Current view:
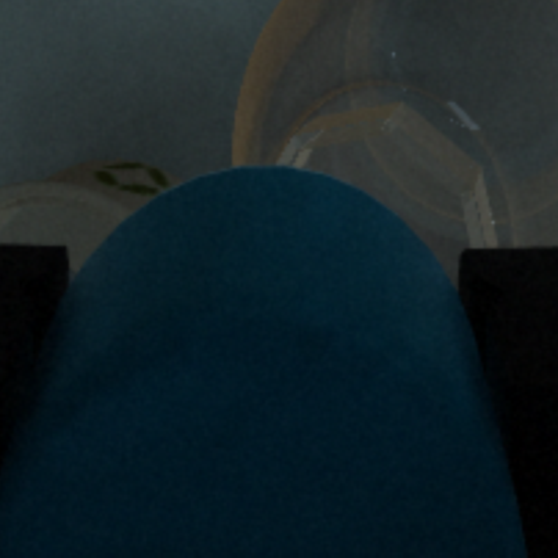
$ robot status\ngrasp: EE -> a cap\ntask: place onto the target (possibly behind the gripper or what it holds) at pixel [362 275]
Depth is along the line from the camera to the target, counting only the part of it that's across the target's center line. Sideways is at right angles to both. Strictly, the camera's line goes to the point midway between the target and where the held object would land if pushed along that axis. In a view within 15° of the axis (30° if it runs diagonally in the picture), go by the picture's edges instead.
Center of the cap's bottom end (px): (259, 394)
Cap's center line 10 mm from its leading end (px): (254, 534)
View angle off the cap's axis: 37°
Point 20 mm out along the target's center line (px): (319, 359)
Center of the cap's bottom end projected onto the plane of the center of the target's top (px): (332, 275)
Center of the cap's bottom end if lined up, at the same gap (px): (300, 395)
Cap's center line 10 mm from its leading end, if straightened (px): (216, 465)
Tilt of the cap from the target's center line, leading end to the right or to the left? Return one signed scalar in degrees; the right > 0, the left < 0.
-22
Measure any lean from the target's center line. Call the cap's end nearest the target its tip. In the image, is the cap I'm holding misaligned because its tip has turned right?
No
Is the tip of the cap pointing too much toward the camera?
Yes
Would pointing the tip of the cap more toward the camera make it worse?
Yes
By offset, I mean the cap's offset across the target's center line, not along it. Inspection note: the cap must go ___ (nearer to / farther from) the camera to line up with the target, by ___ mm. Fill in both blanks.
Nearer to, 1.8 mm
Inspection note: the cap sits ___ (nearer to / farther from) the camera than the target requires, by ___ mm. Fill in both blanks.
Farther from, 1.8 mm
